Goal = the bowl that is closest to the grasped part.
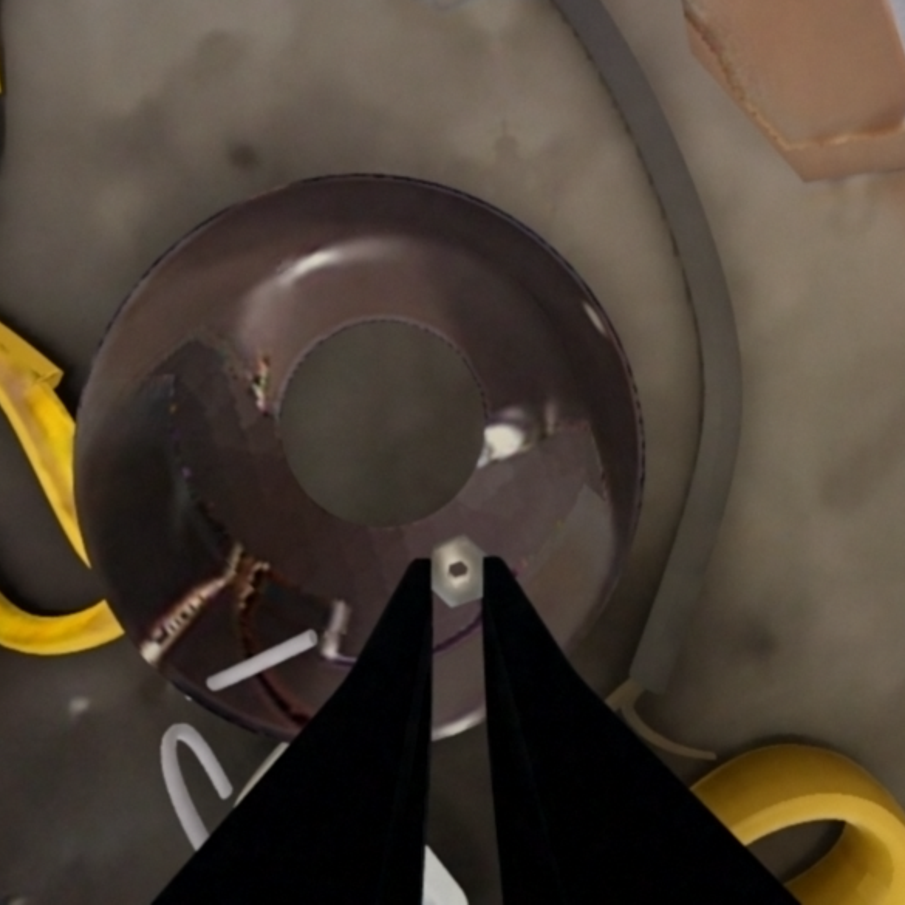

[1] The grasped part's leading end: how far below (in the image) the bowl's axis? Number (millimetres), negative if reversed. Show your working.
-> Leading end at (457, 565), bowl at (362, 455)
Gap along the axis ≈ 5.7 mm
Pushed straight in, it lands at (456, 553)
Its miss has a component of 99.4 px toward the bottom of the picture
Scale that way ≈ 5.57 px/mm
Offset = 99.4 / 5.57 = 17.8 mm
Answer: 17.8
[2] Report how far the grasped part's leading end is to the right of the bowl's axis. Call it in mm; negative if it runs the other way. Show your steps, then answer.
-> Leading end at (457, 565), bowl at (362, 455)
Gap along the axis ≈ 5.7 mm
Pushed straight in, it lands at (456, 553)
Its miss has a component of 94.9 px right
Scale that way ≈ 5.49 px/mm
Offset = 94.9 / 5.49 = 17.3 mm
Answer: 17.3
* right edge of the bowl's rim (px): (641, 453)
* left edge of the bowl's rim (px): (75, 456)
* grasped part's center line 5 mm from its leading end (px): (458, 574)
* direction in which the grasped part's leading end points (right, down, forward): [-0.02, 0.12, 0.99]
